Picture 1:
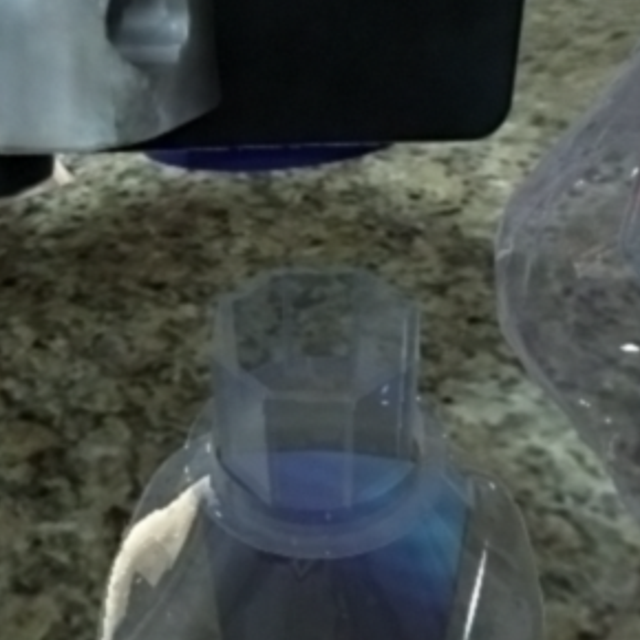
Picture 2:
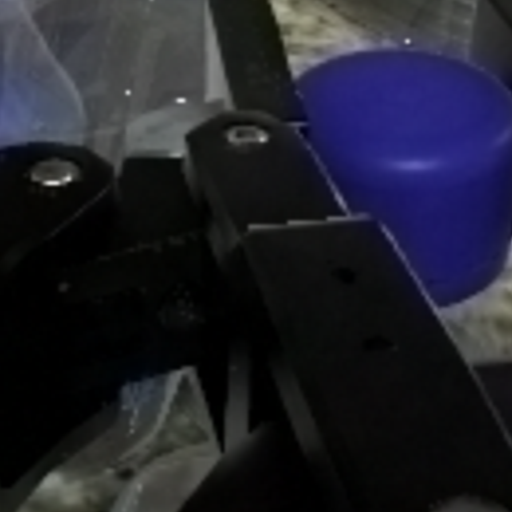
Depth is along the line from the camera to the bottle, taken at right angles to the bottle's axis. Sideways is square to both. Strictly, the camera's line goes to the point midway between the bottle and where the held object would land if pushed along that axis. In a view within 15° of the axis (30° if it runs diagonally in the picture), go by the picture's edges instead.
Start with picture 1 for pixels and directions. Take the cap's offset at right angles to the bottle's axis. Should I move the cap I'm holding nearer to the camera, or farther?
I should move it nearer.
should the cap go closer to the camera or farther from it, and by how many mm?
closer to the camera, 10 mm
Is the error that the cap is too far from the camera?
Yes
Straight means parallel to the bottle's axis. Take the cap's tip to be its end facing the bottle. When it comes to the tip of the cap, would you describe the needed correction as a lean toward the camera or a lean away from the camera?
Away
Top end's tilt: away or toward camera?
away
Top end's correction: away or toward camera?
toward
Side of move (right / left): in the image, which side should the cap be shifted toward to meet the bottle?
Right
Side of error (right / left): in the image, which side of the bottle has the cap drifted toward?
Left
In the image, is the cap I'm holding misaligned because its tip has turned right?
Yes
